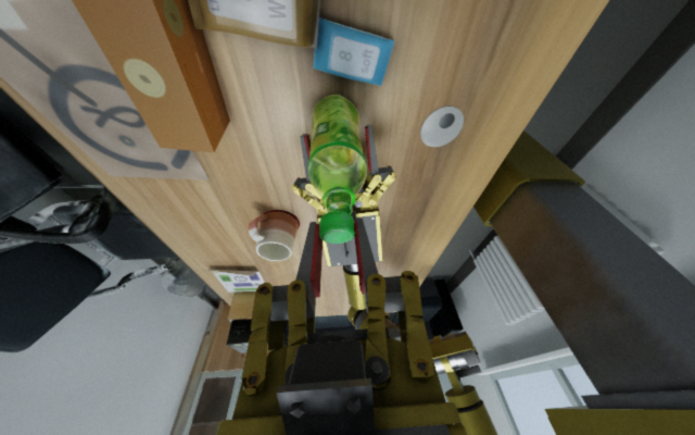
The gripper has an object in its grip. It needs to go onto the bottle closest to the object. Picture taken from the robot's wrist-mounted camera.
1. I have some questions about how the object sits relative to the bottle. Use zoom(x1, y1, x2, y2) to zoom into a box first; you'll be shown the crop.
zoom(280, 160, 390, 270)
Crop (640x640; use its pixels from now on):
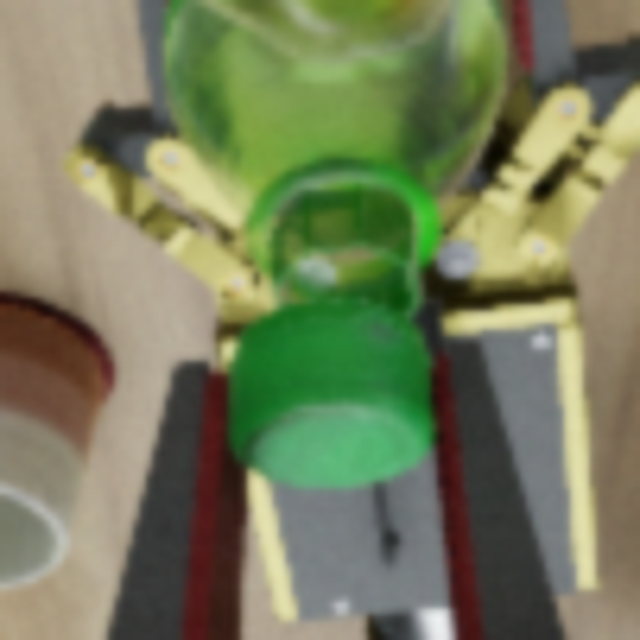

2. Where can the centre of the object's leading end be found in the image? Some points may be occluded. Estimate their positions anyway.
[329, 348]

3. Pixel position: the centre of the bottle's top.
[346, 296]

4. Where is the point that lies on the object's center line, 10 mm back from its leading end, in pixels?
[332, 407]

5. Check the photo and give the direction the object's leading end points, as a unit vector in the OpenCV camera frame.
[-0.06, -0.86, 0.51]

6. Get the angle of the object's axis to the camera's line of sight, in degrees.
59.4

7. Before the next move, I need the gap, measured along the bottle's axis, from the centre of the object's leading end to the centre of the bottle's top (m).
0.013

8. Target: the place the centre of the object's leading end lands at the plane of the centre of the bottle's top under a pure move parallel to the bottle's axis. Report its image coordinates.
[327, 283]

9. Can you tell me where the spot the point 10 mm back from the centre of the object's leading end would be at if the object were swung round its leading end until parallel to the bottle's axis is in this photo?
[331, 400]

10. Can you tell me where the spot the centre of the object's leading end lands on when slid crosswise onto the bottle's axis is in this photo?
[349, 361]

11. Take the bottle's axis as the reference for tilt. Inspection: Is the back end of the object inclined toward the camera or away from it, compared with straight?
The back end is inclined 10.3° away from the camera.

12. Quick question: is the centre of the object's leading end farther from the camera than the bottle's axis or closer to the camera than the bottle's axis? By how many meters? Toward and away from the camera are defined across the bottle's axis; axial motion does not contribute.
0.003 m closer

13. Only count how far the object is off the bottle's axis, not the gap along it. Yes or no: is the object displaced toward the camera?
Yes

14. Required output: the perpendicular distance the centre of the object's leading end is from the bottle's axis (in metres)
0.004
